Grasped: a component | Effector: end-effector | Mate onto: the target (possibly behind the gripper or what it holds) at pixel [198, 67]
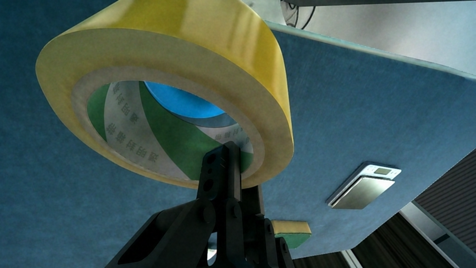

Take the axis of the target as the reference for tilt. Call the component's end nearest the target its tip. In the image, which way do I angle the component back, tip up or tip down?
Tip down

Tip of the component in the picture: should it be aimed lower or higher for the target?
lower

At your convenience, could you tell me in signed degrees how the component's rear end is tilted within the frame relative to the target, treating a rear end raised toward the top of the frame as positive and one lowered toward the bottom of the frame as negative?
-16.1°

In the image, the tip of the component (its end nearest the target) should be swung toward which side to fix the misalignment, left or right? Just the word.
left
